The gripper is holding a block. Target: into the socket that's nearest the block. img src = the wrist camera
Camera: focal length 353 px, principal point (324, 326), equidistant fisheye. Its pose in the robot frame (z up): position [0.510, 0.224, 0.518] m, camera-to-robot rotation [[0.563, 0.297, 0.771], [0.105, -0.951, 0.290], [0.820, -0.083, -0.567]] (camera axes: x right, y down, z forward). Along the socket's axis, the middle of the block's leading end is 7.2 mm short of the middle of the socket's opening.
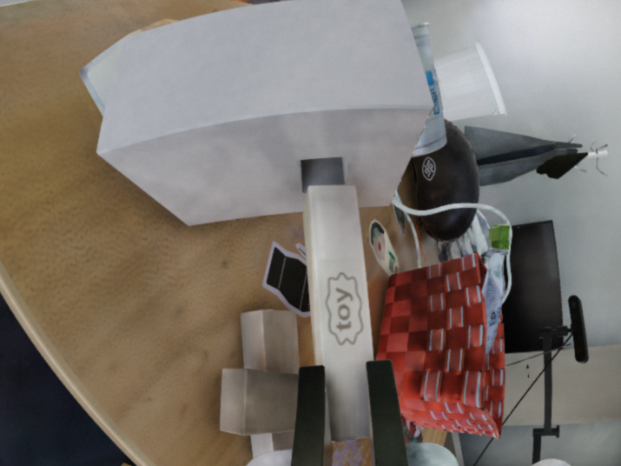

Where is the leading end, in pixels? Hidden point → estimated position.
(326, 199)

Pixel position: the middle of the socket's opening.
(323, 176)

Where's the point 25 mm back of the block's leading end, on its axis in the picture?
(333, 273)

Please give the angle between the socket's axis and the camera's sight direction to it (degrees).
64

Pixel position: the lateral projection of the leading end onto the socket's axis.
(325, 196)

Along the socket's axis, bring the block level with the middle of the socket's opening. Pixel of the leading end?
(325, 180)

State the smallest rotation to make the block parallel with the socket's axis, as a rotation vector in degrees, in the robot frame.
[0, 0, 0]

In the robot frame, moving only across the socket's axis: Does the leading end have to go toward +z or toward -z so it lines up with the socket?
+z

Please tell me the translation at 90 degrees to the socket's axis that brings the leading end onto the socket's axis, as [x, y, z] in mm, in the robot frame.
[-2.8, -0.9, 1.2]

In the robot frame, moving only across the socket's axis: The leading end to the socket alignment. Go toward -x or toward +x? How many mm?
2.8 mm -x

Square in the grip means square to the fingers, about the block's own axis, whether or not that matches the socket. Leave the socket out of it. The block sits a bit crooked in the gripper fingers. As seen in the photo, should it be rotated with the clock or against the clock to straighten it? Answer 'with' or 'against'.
against

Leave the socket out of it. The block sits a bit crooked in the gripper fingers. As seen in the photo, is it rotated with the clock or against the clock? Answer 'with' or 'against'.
with

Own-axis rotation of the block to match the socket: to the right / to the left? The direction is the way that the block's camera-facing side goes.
left

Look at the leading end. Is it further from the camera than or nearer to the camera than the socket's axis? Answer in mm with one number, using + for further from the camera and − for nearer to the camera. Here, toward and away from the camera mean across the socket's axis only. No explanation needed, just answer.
3.1

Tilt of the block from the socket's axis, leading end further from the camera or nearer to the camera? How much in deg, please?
0 degrees

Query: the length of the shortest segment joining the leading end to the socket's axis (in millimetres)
3.2

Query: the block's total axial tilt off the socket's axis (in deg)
0
